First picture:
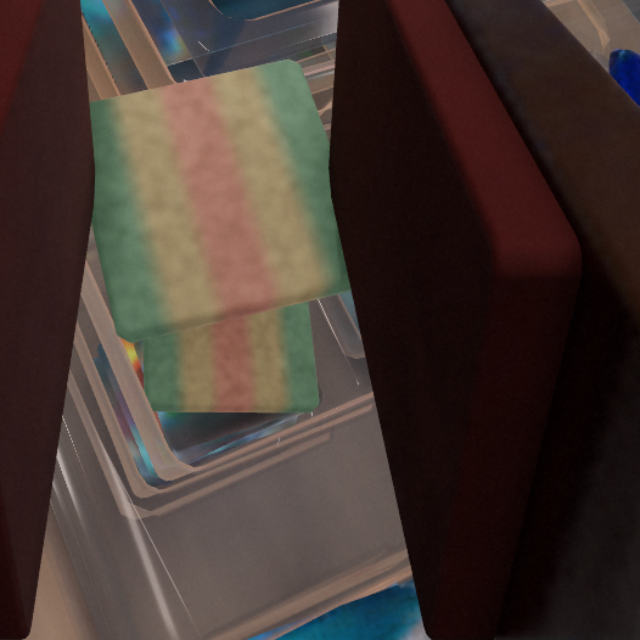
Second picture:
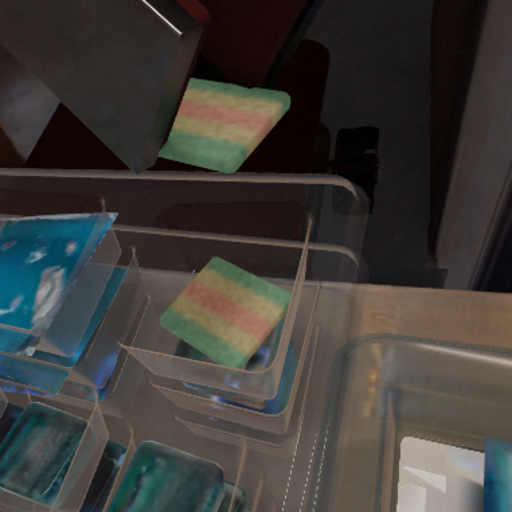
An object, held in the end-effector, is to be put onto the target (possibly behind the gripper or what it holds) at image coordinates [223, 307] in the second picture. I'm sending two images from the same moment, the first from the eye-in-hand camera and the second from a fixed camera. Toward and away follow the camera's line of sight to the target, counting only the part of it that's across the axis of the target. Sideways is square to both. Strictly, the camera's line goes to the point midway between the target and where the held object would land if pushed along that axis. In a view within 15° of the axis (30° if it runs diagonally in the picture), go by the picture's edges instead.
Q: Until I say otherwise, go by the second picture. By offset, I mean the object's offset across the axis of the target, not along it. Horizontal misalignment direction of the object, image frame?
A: right
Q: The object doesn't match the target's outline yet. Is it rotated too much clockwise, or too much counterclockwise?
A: It's rotated too much counterclockwise.
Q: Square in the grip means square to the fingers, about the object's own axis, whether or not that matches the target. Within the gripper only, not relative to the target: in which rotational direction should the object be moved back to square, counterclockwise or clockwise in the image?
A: Clockwise
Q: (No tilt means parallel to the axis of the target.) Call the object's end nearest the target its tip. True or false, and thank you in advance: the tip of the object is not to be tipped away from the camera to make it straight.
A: False
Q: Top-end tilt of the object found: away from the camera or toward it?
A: The top end is tilted 6° away from the camera.
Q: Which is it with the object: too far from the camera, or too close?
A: Too far from the camera, 9.2 mm.
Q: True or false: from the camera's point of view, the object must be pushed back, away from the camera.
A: False
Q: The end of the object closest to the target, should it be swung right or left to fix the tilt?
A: It should be swung right.
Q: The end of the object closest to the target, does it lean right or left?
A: It leans left.
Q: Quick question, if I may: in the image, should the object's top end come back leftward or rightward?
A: It should come back 10° leftward.
